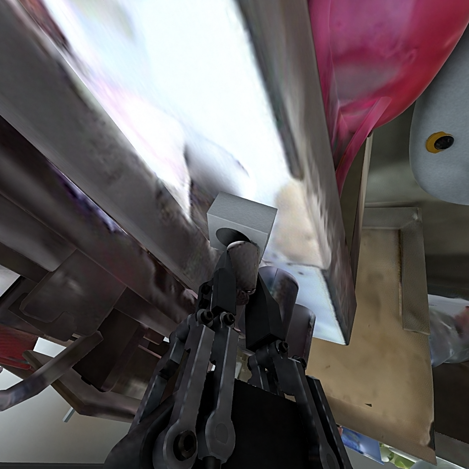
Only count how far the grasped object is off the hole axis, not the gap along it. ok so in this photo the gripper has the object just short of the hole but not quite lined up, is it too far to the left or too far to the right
too far to the right
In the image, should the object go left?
Yes
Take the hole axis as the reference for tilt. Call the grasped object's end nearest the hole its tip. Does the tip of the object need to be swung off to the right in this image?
Yes.
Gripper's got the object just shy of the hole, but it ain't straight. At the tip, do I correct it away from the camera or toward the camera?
Toward
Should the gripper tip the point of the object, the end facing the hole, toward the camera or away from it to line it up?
Toward the camera
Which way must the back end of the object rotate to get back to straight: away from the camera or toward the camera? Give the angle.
Away from the camera, 9°
